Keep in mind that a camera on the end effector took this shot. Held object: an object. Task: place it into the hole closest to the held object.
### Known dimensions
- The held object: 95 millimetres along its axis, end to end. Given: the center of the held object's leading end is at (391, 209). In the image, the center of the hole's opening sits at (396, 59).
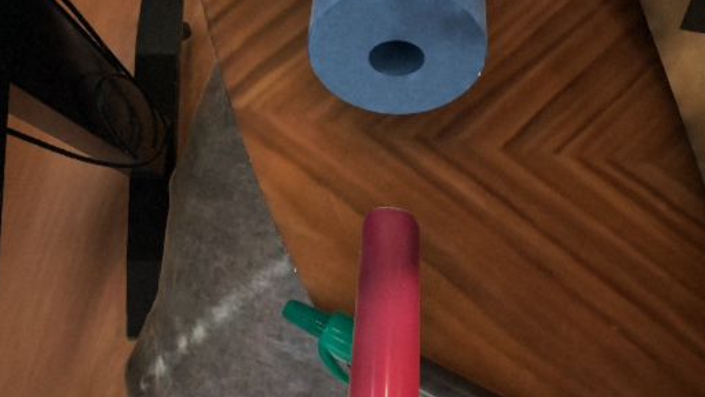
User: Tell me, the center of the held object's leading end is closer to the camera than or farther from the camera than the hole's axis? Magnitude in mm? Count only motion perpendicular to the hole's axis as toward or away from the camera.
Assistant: Closer, 2 mm
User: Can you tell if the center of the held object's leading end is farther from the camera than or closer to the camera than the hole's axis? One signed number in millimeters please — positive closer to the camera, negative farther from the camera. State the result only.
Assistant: 2
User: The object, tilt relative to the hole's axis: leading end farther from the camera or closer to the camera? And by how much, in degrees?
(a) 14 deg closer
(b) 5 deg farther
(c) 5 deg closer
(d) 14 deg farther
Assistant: c
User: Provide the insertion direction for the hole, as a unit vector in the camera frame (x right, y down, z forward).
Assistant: [0.05, -0.91, 0.42]
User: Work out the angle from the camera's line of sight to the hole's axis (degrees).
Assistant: 47 deg
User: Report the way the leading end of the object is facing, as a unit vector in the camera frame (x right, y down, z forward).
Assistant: [0.05, -0.94, 0.34]
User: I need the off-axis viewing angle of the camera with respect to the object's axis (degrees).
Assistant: 67 deg
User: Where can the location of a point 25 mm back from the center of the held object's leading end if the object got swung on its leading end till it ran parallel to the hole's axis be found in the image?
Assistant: (384, 359)
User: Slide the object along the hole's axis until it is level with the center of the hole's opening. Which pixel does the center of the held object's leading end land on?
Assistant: (397, 50)
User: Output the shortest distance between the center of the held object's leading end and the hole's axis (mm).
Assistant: 2 mm
